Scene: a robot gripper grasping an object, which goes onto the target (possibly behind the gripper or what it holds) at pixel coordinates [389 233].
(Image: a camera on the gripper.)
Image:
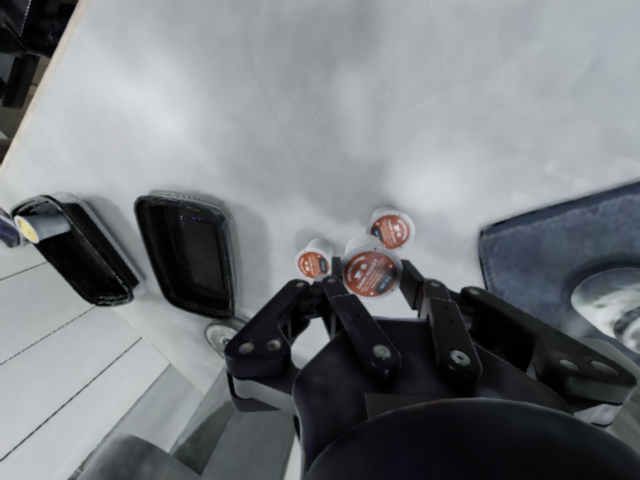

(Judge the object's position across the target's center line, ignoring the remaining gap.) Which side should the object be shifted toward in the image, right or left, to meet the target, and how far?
Right, 26.3 mm
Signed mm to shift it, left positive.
-26.3 mm
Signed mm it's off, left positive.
26.3 mm
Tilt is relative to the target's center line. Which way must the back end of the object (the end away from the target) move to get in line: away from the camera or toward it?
Away from the camera
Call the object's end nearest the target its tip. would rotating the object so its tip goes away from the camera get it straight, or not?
no
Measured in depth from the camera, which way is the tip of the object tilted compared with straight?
Away from the camera
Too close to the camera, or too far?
Too far.
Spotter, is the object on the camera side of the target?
No
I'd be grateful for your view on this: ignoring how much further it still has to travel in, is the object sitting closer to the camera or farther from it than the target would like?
farther
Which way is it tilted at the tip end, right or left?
left
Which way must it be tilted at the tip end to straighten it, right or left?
right
